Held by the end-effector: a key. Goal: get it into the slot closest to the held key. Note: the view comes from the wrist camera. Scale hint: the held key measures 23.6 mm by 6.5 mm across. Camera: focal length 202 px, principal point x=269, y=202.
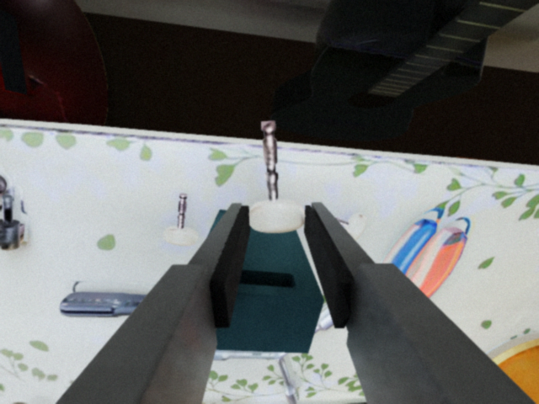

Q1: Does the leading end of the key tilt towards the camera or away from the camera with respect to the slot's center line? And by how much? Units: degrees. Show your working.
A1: If it were straight, the key would be seen about 64° from end-on
It's seen about 62° from end-on
Its tail end leans 64 - 62 = 2° towards the camera, so its leading end points away from the camera
Answer: 2° away
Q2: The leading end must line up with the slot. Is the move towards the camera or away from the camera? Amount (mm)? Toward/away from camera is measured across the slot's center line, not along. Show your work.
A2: Leading end at x=277, y=230, slot at x=264, y=278
Gap along the axis ≈ 18.9 mm
Pushed straight in, it lands at x=271, y=267
Its miss has a component of 12.3 px away from the camera
Scale that way ≈ 1.47 px/mm
Offset = 12.3 / 1.47 = 8.4 mm
Answer: 8.4 mm towards
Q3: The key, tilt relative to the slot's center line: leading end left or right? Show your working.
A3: Leading end at x=277, y=230
30 mm back along its center line: x=273, y=160
If it were straight, that would be at x=290, y=160
The difference has a component of 17.0 px left
At about 2.62 px/mm, that's 17.0 / 2.62 = 6.5 mm
Its tail end leans asin(6.5 / 30) = 13° that way, so its leading end points right
Answer: Right
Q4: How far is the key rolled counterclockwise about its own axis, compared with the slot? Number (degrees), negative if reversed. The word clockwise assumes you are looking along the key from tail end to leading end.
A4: -5
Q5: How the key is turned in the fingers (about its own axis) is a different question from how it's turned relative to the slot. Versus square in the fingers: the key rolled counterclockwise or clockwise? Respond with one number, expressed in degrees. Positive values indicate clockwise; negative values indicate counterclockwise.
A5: 0
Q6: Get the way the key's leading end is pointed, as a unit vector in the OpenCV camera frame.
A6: [0.07, 0.94, 0.34]
